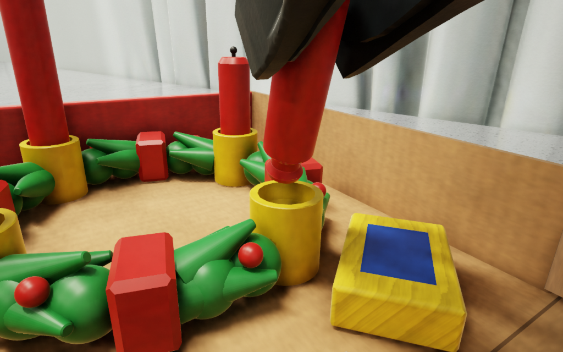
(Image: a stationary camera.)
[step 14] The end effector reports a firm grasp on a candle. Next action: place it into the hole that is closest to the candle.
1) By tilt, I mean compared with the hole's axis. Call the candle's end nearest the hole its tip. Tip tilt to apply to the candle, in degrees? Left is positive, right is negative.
-7°

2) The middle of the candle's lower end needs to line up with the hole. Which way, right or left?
right

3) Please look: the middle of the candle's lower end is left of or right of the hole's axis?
left

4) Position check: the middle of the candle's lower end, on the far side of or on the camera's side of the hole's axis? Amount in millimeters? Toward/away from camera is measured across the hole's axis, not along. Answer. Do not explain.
far side, 3.8 mm

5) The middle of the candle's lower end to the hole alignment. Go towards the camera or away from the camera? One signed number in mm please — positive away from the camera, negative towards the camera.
-3.8

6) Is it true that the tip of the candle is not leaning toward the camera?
Yes

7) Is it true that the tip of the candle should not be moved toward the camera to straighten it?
No
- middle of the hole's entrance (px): [286, 192]
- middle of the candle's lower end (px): [283, 173]
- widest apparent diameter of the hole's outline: 57 px
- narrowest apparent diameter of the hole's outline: 22 px
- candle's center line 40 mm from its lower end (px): [305, 54]
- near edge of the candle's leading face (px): [282, 184]
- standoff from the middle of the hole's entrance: 5.3 mm
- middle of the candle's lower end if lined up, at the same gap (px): [286, 177]
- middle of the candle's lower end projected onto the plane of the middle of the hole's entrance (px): [283, 188]
